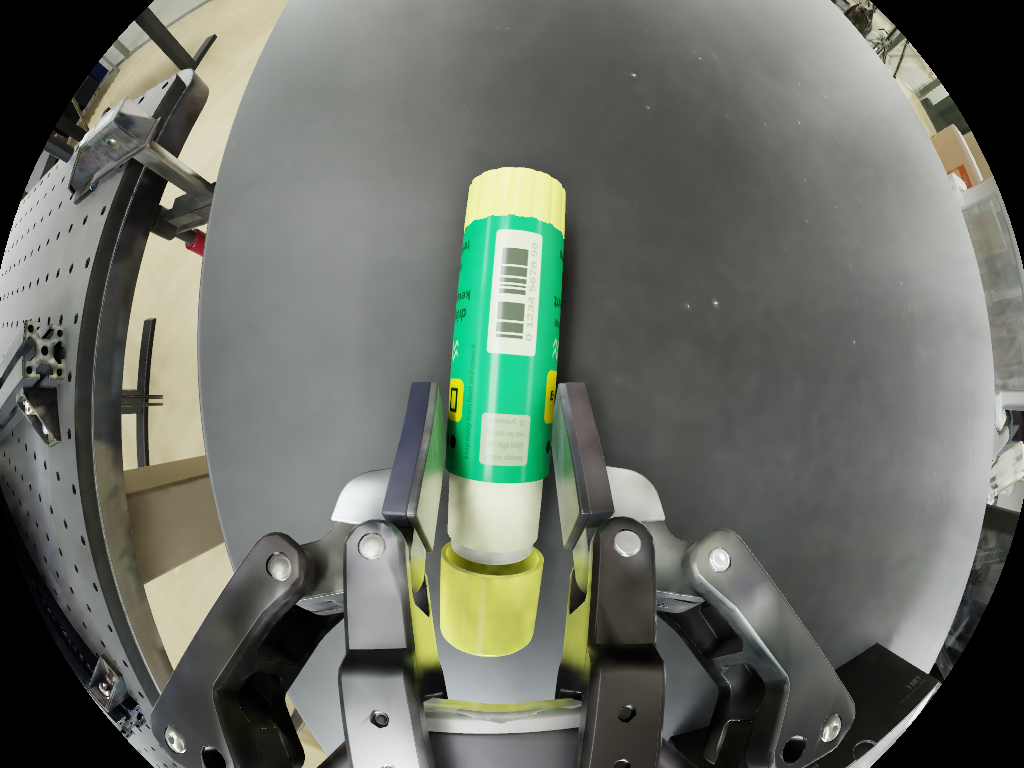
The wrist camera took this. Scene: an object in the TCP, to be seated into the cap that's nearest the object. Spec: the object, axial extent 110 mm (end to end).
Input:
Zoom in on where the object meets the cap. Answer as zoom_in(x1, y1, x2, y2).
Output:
zoom_in(260, 250, 700, 690)
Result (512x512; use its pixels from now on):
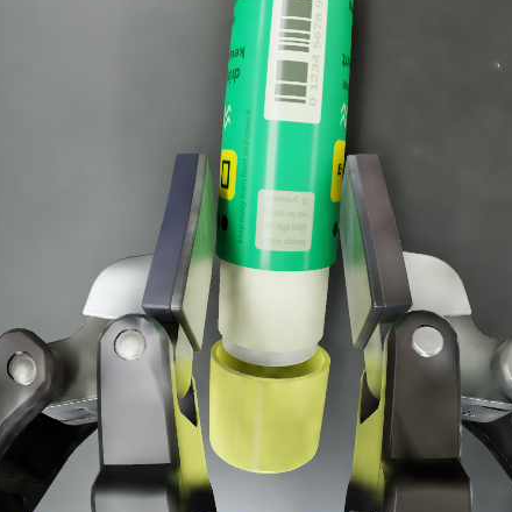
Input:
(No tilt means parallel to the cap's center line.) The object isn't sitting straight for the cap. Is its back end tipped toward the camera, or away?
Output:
Toward
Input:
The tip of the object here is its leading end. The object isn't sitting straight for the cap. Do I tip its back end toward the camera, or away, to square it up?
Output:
Away
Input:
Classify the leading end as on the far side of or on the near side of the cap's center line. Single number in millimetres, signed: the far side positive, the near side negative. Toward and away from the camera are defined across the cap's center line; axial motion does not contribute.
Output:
2.5
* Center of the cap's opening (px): (270, 353)
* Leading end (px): (269, 345)
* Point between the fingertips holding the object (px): (278, 185)
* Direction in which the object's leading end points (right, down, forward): [-0.07, 1.00, 0.00]
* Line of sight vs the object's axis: 64°
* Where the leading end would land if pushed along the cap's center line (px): (269, 349)
